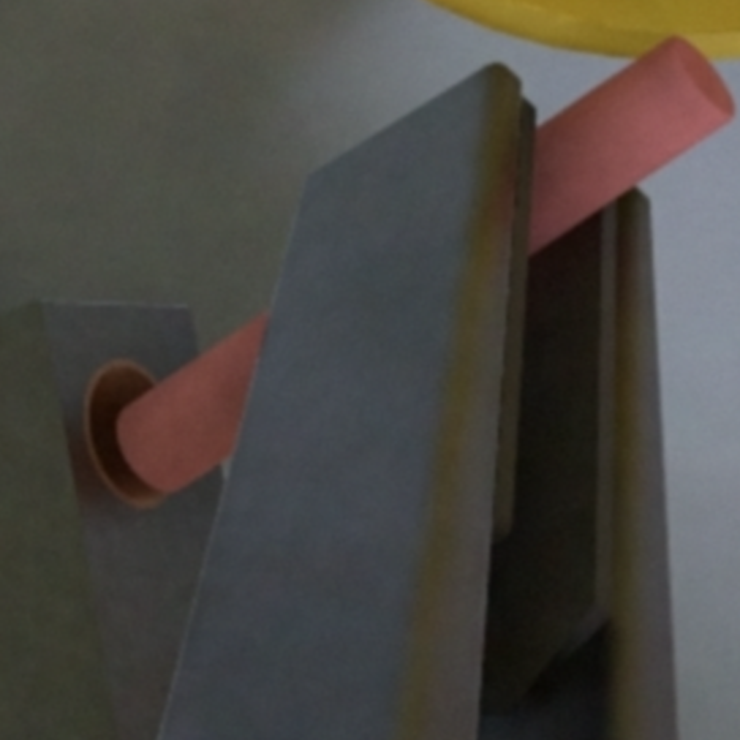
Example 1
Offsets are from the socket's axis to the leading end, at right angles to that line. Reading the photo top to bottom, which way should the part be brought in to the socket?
Toward the top
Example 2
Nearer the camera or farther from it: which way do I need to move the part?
Farther from it.
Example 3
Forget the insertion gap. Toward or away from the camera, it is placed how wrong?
Too much toward the camera
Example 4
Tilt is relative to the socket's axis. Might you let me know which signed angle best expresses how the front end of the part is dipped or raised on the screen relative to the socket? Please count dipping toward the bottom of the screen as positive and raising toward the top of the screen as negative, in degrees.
+16°
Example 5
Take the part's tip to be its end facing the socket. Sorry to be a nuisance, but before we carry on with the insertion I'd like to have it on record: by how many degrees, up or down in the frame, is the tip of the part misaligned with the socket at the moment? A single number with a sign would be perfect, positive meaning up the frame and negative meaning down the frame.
-16°
